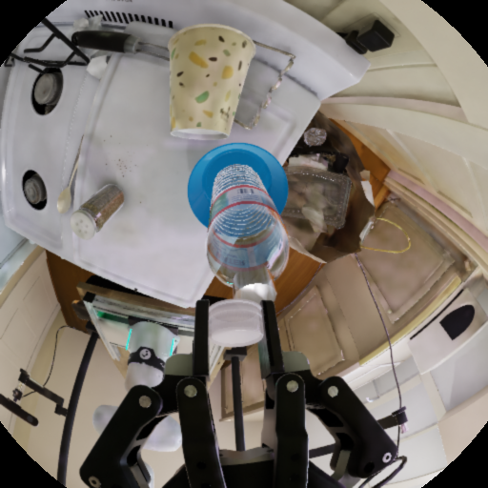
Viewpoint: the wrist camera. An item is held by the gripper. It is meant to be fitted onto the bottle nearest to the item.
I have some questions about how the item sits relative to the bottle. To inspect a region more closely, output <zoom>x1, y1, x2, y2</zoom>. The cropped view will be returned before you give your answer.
<zoom>150, 250, 290, 390</zoom>
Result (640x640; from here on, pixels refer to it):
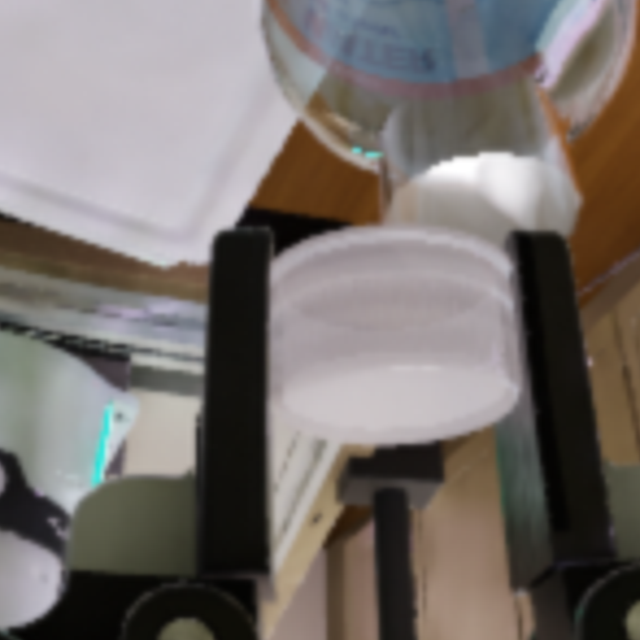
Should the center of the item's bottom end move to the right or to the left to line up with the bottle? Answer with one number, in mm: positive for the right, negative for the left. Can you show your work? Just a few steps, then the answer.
Leading end at [388, 287], bottle at [483, 222]
Gap along the axis ≈ 11.3 mm
Pushed straight on, it lands at [384, 211]
Its miss has a component of 97.1 px to the left
Scale that way ≈ 8.25 px/mm
Offset = 97.1 / 8.25 = 11.8 mm
=> 11.8
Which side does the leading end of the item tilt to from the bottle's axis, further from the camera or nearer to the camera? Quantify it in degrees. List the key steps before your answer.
Leading end at [388, 287]
10 mm back along its center line: [393, 368]
If it were straight, that would be at [392, 361]
The difference has a component of 7.9 px further from the camera
At about 4.84 px/mm, that's 7.9 / 4.84 = 1.6 mm
Its tail end leans asin(1.6 / 10) = 9° that way, so its leading end points nearer to the camera
=> 9° nearer
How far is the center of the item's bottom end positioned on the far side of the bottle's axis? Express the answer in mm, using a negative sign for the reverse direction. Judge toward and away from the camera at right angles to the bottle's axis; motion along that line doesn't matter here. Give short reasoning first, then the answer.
Leading end at [388, 287], bottle at [483, 222]
Gap along the axis ≈ 11.3 mm
Pushed straight on, it lands at [384, 211]
Its miss has a component of 20.1 px nearer to the camera
Scale that way ≈ 5.27 px/mm
Offset = 20.1 / 5.27 = 3.8 mm
=> -3.8
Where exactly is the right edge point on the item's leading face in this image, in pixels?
[515, 274]
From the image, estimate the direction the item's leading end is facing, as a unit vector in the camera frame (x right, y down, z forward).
[-0.08, -0.70, 0.71]
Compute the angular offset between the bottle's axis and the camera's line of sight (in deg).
50
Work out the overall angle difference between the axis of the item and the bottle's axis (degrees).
9
